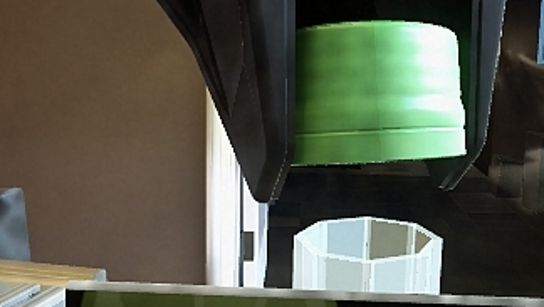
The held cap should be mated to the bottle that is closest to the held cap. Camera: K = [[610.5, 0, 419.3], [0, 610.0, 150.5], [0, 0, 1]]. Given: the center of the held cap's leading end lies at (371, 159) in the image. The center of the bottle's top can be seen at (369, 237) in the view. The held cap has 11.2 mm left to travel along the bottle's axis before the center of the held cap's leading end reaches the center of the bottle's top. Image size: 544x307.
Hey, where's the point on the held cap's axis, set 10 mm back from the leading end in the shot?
(367, 86)

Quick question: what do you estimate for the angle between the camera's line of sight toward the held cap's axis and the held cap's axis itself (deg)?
88

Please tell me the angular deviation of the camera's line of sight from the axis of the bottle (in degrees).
72

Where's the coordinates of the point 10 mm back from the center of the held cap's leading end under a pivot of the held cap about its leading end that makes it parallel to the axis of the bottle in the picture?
(374, 86)

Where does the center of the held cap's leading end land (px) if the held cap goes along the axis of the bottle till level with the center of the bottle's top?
(368, 238)

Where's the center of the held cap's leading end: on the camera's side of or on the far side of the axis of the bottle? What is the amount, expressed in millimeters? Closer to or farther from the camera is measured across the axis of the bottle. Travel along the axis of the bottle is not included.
0 mm

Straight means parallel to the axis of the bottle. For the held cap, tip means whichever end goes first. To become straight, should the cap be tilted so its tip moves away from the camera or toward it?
It should be tilted so its tip moves away from the camera.

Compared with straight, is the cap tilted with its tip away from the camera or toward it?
It's tilted with its tip toward the camera.

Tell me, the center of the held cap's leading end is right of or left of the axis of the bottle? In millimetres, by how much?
0 mm

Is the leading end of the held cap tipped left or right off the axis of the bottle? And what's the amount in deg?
5° right

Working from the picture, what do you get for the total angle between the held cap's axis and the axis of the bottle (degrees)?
11
